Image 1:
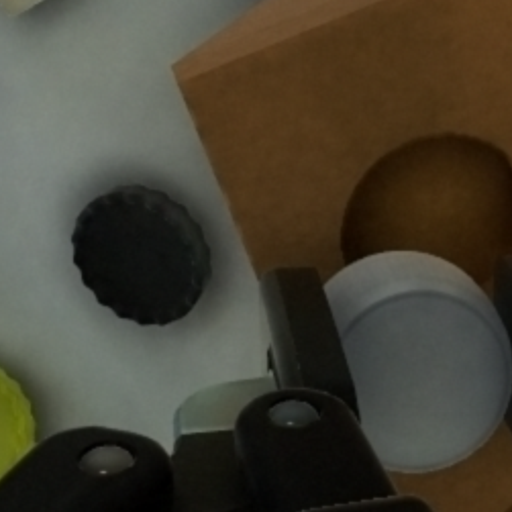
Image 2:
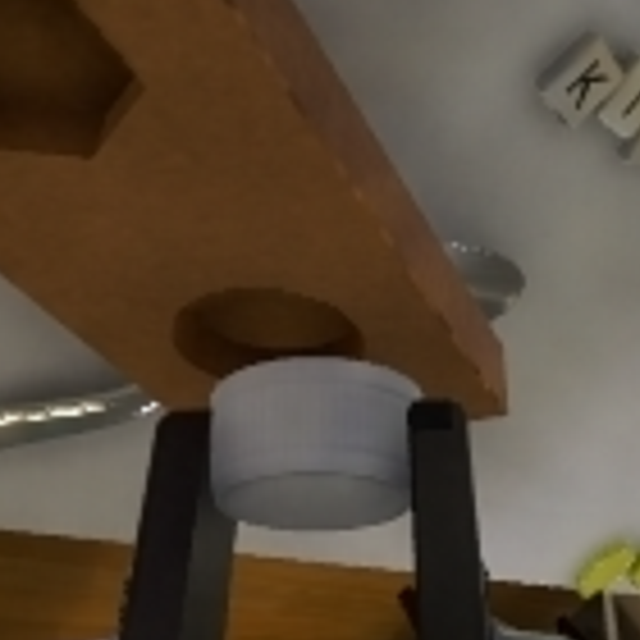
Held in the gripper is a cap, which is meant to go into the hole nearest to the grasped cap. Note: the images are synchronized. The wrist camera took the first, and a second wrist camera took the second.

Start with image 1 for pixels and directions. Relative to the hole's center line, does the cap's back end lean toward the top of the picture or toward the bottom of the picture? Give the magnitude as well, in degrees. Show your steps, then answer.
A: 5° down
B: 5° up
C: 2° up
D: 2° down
Leading end at [398, 349]
10 mm back along its center line: [413, 374]
If it were straight, that would be at [417, 380]
The difference has a component of 6.2 px toward the top of the picture
At about 7.09 px/mm, that's 6.2 / 7.09 = 0.9 mm
Its back end leans asin(0.9 / 10) = 5° that way, so its leading end points toward the bottom of the picture
So: B
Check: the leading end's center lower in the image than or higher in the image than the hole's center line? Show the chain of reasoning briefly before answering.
Leading end at [398, 349], hole at [440, 232]
Gap along the axis ≈ 15.6 mm
Pushed straight in, it lands at [372, 307]
Its miss has a component of 72.5 px toward the bottom of the picture
Scale that way ≈ 6.33 px/mm
Offset = 72.5 / 6.33 = 11.5 mm
So: Lower
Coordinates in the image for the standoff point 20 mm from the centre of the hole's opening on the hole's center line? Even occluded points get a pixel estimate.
[482, 279]
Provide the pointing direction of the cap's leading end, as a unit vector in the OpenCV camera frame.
[-0.07, -0.16, 0.98]
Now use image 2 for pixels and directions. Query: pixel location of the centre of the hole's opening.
[267, 343]
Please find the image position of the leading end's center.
[317, 402]
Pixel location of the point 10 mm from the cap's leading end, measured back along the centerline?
[316, 479]
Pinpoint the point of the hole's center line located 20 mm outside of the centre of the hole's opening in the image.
[251, 469]
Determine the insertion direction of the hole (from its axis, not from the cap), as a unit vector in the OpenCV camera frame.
[0.04, -0.72, 0.69]
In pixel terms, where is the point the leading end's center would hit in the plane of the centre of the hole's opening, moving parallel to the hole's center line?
[326, 302]
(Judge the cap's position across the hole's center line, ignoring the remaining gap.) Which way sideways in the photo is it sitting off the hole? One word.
right
